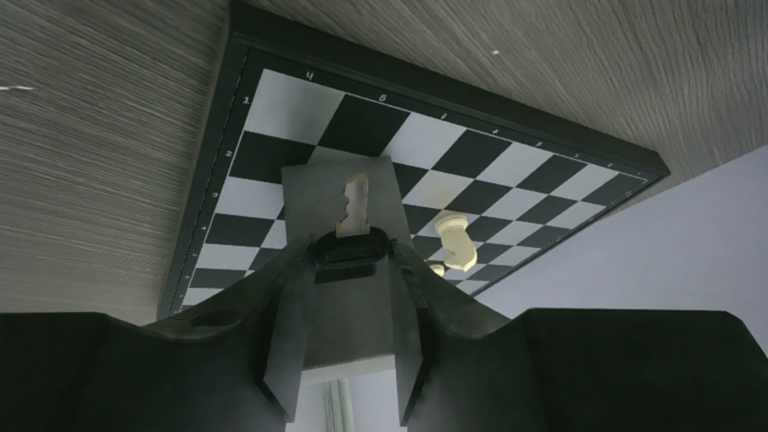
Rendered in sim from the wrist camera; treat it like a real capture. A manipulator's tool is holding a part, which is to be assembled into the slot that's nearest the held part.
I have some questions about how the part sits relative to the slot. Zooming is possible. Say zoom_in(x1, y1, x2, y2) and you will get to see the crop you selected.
zoom_in(200, 50, 510, 360)
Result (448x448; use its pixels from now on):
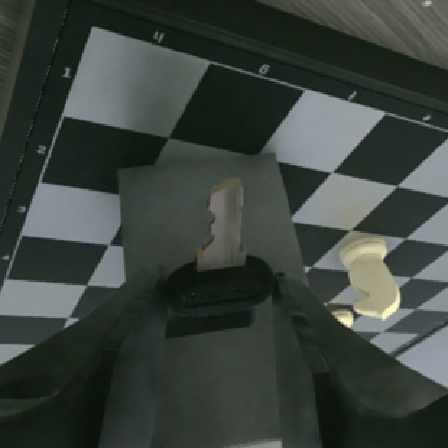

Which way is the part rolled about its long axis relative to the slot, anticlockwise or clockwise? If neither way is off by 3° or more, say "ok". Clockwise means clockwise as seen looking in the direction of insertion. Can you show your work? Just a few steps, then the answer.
Across its leading end, its midline runs from (188, 311) to (250, 302)
Matched to the slot, that would run from (188, 311) to (250, 302)
So it's rolled about 0°
Final answer: ok

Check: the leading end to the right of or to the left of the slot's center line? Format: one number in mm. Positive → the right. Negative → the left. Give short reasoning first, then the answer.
Leading end at (219, 306), slot at (204, 316)
Gap along the axis ≈ 26.9 mm
Pushed straight in, it lands at (219, 344)
Its miss has a component of 14.0 px to the right
Scale that way ≈ 3.25 px/mm
Offset = 14.0 / 3.25 = 4.3 mm
Final answer: 4.3

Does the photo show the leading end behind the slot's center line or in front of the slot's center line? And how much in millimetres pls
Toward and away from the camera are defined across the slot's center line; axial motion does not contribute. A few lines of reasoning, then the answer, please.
Leading end at (219, 306), slot at (204, 316)
Gap along the axis ≈ 26.9 mm
Pushed straight in, it lands at (219, 344)
Its miss has a component of 28.4 px toward the viewer
Scale that way ≈ 3.0 px/mm
Offset = 28.4 / 3.0 = 9.5 mm
Final answer: in front, 9.5 mm

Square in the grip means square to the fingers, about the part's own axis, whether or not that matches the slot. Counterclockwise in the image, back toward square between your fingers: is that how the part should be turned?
No

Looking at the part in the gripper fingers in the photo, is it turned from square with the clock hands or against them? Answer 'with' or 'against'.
against

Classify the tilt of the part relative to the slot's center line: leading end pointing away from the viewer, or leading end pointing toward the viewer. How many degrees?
away, 6°

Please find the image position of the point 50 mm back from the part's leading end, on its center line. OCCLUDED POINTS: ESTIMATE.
(221, 220)

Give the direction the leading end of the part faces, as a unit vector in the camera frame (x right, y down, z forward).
[-0.08, 0.43, 0.90]

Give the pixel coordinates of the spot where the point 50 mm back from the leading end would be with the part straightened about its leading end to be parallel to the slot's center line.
(219, 196)

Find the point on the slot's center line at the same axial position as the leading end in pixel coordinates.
(202, 276)
